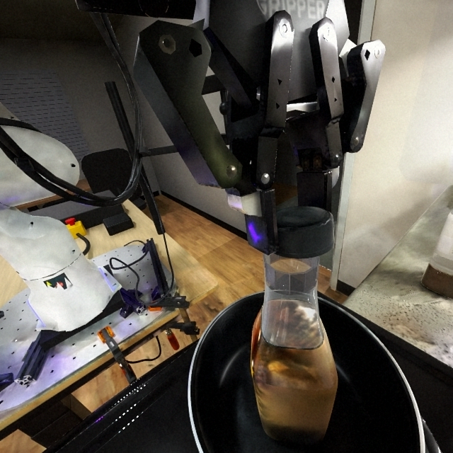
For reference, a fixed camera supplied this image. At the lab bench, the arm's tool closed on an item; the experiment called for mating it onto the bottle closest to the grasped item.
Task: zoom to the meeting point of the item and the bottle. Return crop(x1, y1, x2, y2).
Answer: crop(230, 160, 370, 300)
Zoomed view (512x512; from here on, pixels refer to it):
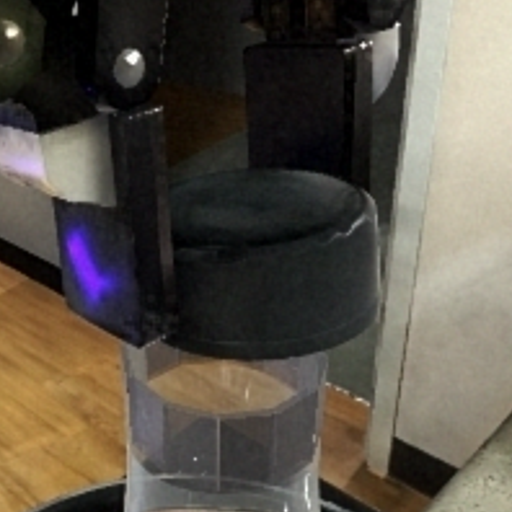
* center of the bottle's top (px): [219, 351]
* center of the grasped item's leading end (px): [252, 304]
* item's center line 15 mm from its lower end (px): [246, 226]
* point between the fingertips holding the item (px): [222, 283]
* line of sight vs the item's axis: 61°
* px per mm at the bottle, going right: 6.0
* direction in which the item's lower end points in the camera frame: [0.20, 0.91, 0.36]
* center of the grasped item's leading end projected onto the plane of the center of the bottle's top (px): [251, 332]
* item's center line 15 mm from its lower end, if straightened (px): [254, 230]

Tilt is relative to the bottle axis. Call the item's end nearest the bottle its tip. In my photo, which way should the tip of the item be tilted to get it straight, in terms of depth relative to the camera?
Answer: Away from the camera

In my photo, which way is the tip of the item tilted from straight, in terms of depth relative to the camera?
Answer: Toward the camera

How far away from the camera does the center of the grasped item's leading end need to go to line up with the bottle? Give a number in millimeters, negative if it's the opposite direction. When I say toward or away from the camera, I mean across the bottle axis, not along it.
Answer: -6.1

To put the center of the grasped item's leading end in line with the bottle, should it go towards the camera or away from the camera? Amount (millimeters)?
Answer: towards, 6.1 mm

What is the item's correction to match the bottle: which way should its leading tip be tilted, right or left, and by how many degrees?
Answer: Left, 5 degrees

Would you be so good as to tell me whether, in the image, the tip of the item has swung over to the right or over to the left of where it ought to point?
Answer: It has swung 5° over to the right.
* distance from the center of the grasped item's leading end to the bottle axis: 8.1 mm
